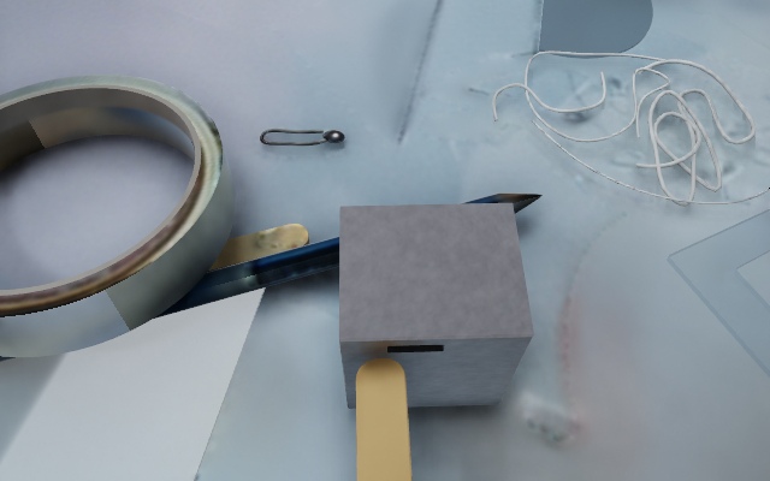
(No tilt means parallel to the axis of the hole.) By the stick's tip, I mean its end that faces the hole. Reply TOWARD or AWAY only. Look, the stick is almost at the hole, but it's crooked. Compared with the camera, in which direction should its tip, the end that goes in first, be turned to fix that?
TOWARD

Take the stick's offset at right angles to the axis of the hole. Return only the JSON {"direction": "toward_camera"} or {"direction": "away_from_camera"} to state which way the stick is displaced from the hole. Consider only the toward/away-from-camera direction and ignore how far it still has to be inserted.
{"direction": "away_from_camera"}

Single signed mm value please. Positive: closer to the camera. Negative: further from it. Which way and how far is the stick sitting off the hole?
-2.9

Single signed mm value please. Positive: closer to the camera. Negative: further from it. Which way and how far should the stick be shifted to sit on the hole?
2.9

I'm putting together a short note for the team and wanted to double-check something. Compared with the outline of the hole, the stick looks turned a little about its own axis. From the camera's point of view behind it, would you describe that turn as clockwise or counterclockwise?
Counterclockwise

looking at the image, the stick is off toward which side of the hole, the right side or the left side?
the left side

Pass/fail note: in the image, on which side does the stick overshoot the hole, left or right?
Left
